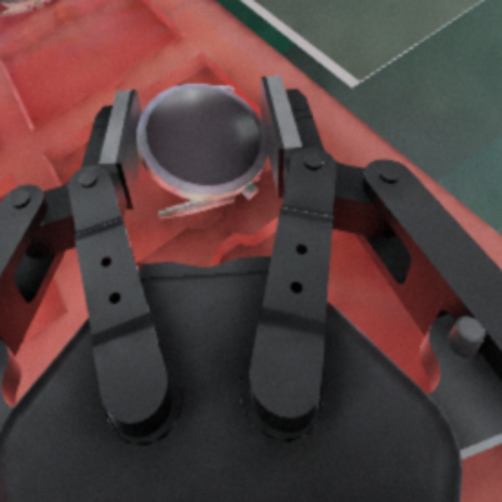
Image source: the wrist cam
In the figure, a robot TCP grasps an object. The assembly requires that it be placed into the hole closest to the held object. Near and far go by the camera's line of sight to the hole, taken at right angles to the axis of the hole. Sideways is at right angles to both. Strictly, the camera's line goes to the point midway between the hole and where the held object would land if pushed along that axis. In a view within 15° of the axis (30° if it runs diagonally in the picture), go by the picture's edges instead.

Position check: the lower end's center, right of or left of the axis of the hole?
right

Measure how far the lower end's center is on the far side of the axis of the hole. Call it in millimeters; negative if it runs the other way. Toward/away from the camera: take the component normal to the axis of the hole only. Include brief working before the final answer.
Lower end at (199, 148), hole at (161, 150)
Gap along the axis ≈ 21.6 mm
Pushed straight in, it lands at (210, 177)
Its miss has a component of 45.2 px toward the camera
Scale that way ≈ 2.04 px/mm
Offset = 45.2 / 2.04 = 22.2 mm
Final answer: -22.2

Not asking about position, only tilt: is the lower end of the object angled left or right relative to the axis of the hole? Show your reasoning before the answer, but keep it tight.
Lower end at (199, 148)
10 mm back along its center line: (203, 134)
If it were straight, that would be at (193, 133)
The difference has a component of 9.1 px right
At about 2.86 px/mm, that's 9.1 / 2.86 = 3.2 mm
Its top leans asin(3.2 / 10) = 19° that way, so its lower end points left
Final answer: left

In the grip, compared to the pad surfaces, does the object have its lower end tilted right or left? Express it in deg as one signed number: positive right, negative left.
-13

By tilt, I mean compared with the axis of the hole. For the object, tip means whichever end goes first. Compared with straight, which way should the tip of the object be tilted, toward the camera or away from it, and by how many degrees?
Toward the camera, 9°
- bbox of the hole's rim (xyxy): [38, 46, 309, 296]
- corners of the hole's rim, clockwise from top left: (38, 147), (198, 46), (309, 155), (108, 296)
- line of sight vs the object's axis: 32°
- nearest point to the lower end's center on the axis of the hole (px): (146, 122)
